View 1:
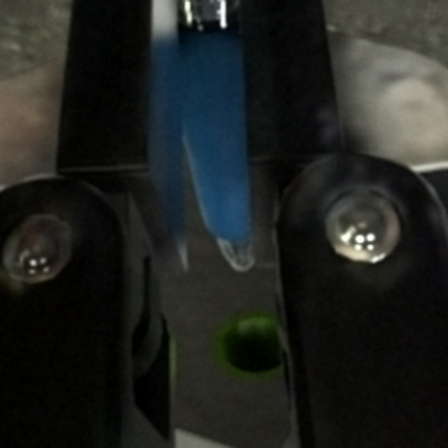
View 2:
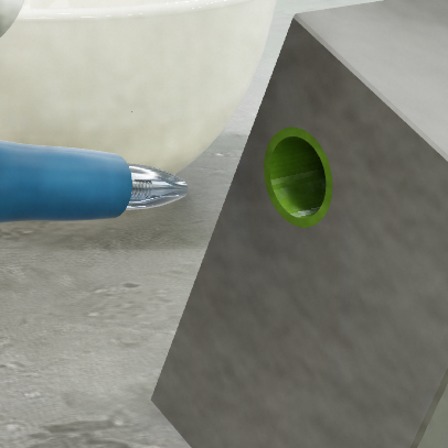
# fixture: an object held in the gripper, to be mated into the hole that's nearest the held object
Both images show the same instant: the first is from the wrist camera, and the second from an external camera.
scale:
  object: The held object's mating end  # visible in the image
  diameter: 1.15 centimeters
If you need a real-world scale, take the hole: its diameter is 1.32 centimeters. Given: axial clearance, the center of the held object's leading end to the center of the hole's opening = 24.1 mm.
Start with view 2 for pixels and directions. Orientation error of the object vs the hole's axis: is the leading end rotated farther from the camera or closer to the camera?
farther

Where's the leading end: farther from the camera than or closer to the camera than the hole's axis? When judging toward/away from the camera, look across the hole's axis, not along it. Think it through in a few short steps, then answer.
View 2: leading end at [181, 187], hole at [297, 177]
View 1: leading end at [243, 264], hole at [257, 344]
Let g be the gap along the axis, d the offset away from view 2's camera, and s the offset downward in view 2
s ≈ -2.3 mm
In view 2 it looks 17.3 mm out along the axis: 0.76 g + 0.65 d = 17.3
In view 1 it looks -0.7 mm across the axis (right is positive): 0.96 d - 0.29 s = -0.7
Solving: g = 24.0 mm, d = -1.4 mm
=> closer

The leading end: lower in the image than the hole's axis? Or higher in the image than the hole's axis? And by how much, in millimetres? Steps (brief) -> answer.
Leading end at [181, 187], hole at [297, 177]
Gap along the axis ≈ 24.1 mm
Pushed straight in, it lands at [300, 161]
Its miss has a component of 14.5 px up in the image
Scale that way ≈ 6.31 px/mm
Offset = 14.5 / 6.31 = 2.3 mm
=> higher, 2.3 mm
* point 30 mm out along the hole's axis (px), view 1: [243, 226]
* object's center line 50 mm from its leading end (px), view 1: [214, 27]
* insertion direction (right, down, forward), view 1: [0.04, 0.84, 0.54]
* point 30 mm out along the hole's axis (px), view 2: [148, 210]
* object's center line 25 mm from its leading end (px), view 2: [46, 182]
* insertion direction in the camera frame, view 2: [0.73, -0.15, 0.67]
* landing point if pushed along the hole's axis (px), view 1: [254, 356]
